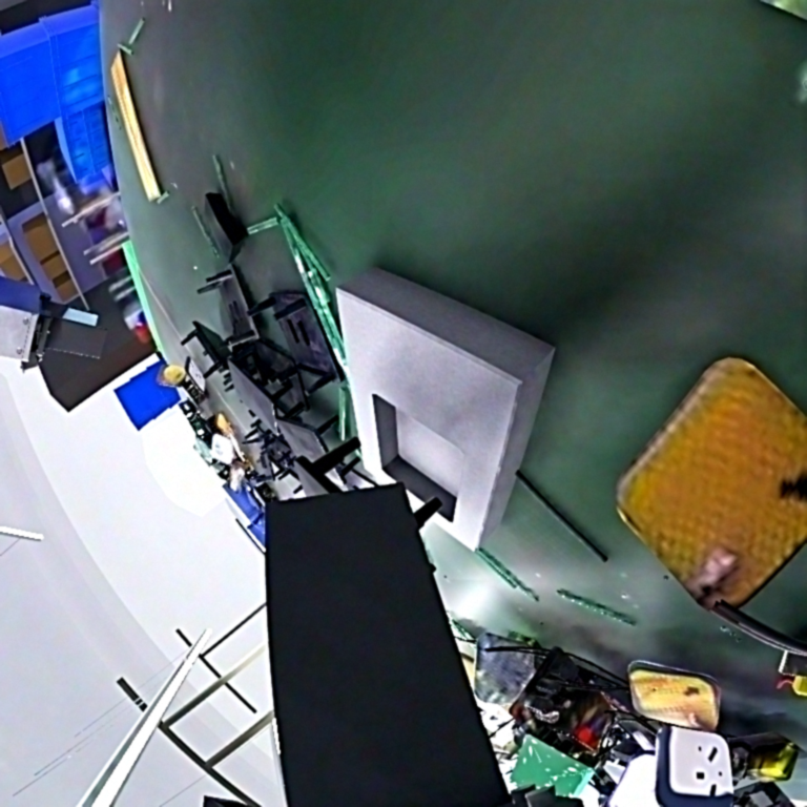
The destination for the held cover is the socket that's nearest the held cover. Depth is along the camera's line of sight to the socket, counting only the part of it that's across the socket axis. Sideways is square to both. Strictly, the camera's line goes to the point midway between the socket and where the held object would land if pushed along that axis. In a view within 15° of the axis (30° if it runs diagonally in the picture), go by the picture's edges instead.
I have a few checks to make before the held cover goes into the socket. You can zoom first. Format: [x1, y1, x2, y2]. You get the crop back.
[240, 270, 600, 630]
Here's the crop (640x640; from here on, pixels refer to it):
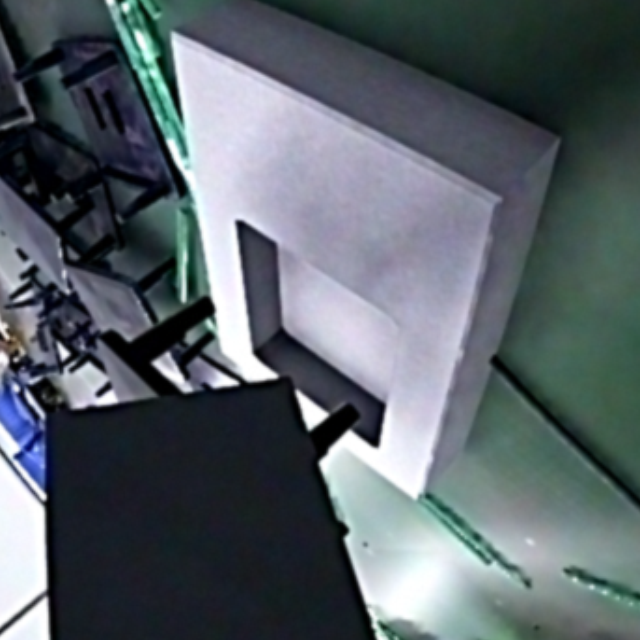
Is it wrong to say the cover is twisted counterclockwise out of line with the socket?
No
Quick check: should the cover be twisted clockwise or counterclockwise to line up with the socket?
clockwise
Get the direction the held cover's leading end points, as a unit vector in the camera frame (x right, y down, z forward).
[0.70, -0.49, 0.51]
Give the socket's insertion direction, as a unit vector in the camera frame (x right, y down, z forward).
[0.68, -0.54, 0.50]
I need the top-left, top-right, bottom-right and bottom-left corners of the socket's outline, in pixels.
[234, 214], [399, 323], [379, 452], [251, 356]
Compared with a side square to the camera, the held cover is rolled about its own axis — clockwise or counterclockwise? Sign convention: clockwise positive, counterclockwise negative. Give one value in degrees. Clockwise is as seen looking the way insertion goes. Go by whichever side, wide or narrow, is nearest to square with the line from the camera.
-26.4
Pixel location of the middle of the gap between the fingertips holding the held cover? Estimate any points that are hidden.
[191, 513]
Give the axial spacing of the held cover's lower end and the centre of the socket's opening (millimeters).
22.9 mm
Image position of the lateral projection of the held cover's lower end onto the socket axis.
[229, 417]
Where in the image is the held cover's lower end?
[281, 423]
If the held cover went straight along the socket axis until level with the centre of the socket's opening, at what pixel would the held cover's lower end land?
[371, 337]
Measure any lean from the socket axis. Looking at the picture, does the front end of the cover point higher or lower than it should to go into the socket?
lower
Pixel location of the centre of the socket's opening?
[312, 343]
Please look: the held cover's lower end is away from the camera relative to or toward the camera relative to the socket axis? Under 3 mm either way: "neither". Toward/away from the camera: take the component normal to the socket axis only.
Toward
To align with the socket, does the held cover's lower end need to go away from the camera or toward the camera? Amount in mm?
Away, 19.0 mm
